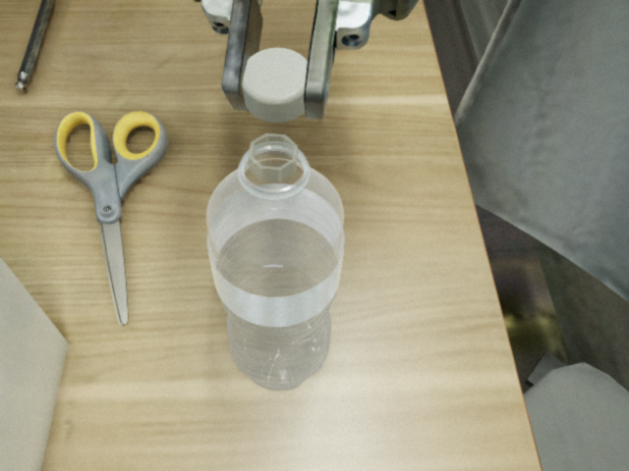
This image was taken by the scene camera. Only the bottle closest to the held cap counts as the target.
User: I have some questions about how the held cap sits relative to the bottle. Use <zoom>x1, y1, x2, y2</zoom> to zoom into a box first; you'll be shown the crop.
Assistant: <zoom>190, 0, 380, 190</zoom>
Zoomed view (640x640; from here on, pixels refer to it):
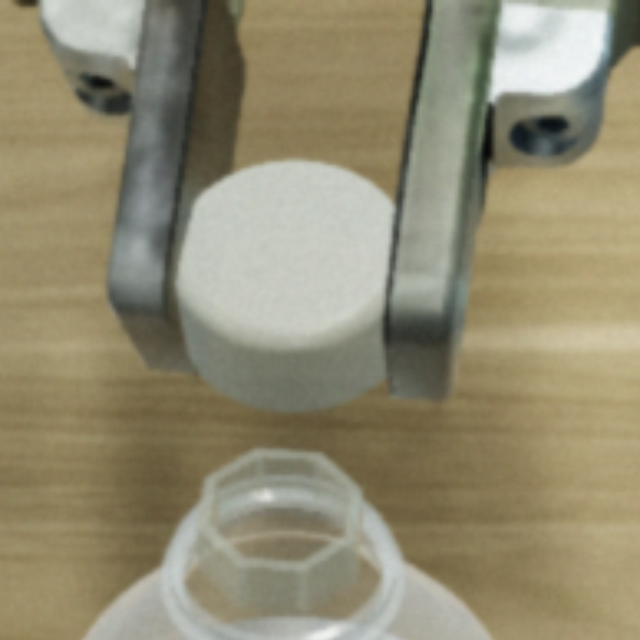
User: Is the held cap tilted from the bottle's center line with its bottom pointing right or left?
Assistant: right
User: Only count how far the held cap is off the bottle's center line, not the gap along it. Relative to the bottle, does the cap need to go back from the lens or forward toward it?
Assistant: Forward toward the lens, 5.9 mm.
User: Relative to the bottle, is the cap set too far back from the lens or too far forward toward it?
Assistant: Too far back from the lens, 5.9 mm.
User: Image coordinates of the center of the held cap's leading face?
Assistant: (296, 317)
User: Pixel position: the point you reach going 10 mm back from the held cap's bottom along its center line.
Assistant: (289, 254)
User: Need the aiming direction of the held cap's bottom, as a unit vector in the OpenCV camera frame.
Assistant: [0.02, 0.43, 0.90]
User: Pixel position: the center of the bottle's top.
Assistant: (280, 508)
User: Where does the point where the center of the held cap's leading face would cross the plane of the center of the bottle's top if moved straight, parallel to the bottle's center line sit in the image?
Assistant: (299, 470)
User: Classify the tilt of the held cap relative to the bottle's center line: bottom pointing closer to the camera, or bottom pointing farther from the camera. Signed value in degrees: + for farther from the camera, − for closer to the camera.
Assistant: +8
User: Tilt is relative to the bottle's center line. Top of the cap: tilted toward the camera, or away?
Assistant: Toward
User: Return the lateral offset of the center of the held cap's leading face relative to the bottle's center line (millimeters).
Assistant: 6.4
